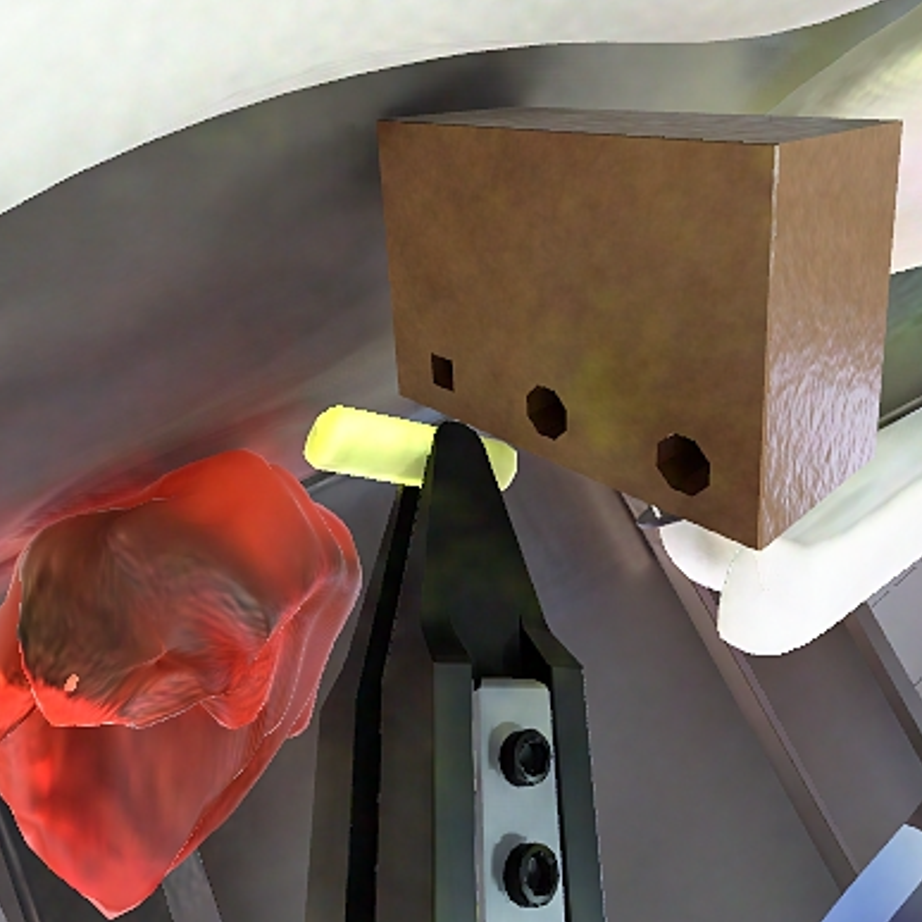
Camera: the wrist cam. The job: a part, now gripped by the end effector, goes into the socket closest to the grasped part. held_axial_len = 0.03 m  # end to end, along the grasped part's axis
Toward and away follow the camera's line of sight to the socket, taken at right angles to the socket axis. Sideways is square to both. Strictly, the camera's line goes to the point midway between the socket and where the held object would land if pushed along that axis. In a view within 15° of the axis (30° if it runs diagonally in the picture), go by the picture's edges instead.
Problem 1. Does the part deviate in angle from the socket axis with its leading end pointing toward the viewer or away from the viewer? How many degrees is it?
1° toward
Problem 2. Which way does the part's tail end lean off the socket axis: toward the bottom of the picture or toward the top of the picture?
up
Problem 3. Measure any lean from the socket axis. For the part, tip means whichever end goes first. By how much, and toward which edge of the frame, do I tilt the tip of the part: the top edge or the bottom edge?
31° toward the top edge
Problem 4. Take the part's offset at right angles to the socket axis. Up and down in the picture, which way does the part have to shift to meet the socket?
Up
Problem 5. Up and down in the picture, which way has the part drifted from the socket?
Down
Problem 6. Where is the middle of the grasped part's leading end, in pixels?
[506, 469]
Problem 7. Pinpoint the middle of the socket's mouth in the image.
[546, 412]
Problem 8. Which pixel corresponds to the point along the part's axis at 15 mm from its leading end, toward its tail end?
[416, 451]
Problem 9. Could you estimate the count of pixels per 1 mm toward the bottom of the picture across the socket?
6.3
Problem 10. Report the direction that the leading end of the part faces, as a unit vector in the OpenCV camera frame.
[0.82, 0.28, 0.50]
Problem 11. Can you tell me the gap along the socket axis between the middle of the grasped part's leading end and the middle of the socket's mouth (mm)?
11.4
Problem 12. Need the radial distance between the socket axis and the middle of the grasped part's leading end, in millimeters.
5.3
